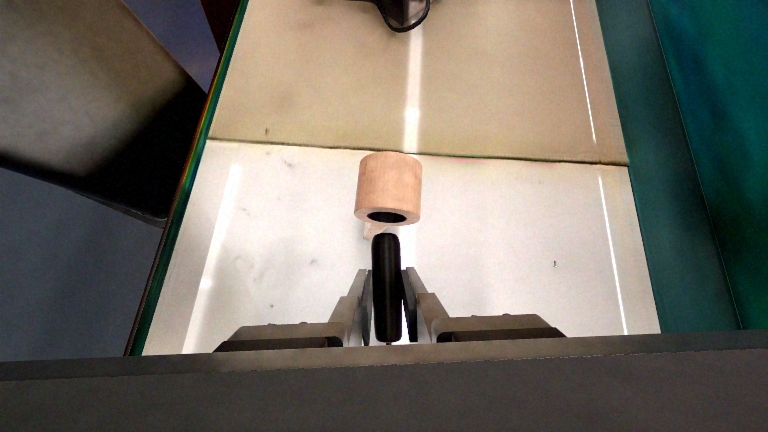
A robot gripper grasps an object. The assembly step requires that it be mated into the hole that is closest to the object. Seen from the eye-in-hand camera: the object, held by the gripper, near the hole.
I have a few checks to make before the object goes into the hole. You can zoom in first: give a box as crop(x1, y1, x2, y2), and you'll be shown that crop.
crop(320, 210, 480, 370)
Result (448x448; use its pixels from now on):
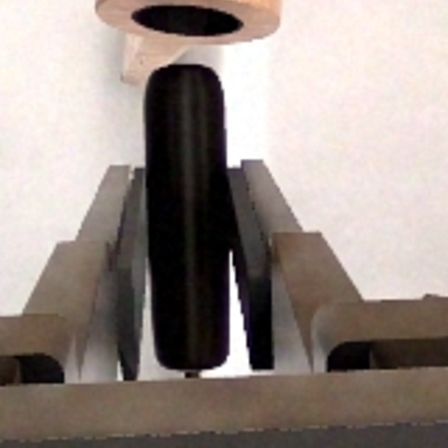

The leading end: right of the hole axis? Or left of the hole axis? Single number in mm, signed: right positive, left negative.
-0.1

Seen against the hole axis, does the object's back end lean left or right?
Right

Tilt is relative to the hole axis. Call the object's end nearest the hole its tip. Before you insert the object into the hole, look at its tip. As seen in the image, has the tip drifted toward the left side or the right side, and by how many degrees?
The left side, 6 degrees

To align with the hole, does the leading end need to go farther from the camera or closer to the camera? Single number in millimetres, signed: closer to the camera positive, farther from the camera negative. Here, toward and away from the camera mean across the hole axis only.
-0.1
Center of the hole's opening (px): (187, 21)
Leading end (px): (183, 68)
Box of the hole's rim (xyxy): [134, 5, 239, 35]
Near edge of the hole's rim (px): (188, 6)
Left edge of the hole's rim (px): (134, 17)
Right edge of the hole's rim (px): (239, 25)
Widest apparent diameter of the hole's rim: 105 px
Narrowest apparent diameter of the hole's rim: 29 px
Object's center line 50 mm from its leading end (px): (191, 346)
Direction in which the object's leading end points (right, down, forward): [-0.03, -0.96, 0.27]
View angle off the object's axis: 78 degrees
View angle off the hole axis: 74 degrees

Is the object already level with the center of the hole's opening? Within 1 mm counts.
No
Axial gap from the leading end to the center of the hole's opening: 9.4 mm
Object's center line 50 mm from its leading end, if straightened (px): (160, 346)
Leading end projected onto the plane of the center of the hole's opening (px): (186, 21)
